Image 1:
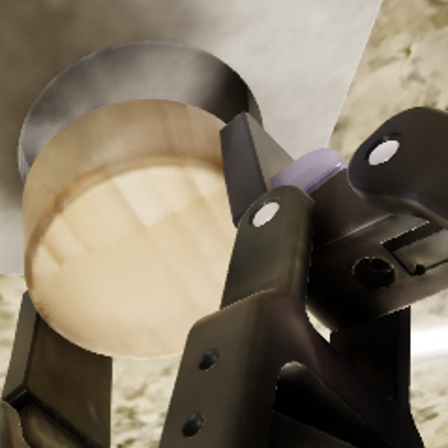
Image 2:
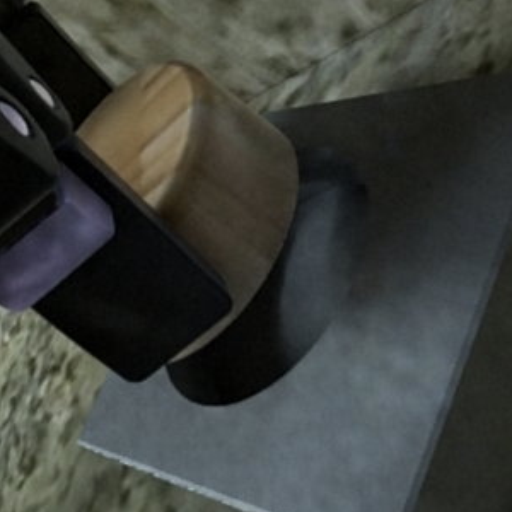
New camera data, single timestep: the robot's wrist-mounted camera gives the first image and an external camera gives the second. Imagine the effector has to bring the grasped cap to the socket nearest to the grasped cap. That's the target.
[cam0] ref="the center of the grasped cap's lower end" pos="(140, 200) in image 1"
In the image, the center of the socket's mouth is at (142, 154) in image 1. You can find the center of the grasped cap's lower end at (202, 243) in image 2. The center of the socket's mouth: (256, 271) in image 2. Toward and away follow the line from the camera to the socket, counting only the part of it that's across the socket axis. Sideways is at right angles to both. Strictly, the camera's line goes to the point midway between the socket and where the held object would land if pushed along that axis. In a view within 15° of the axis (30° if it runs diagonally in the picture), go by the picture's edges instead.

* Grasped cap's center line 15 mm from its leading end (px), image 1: (149, 244)
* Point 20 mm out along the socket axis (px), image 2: (174, 219)
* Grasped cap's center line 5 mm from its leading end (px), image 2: (182, 230)
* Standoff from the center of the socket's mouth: 9.9 mm
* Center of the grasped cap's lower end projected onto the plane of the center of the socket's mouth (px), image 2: (241, 267)
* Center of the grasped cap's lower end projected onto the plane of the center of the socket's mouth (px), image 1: (134, 174)
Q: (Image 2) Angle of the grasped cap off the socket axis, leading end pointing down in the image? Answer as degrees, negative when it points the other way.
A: +0.1
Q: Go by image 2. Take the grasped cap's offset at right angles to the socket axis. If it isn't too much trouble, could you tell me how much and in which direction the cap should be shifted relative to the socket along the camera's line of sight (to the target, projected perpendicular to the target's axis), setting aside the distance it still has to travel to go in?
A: 5.3 mm toward the camera
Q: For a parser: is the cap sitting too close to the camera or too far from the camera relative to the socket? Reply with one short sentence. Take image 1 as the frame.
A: It is too far from the camera.
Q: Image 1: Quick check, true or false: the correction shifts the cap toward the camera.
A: True
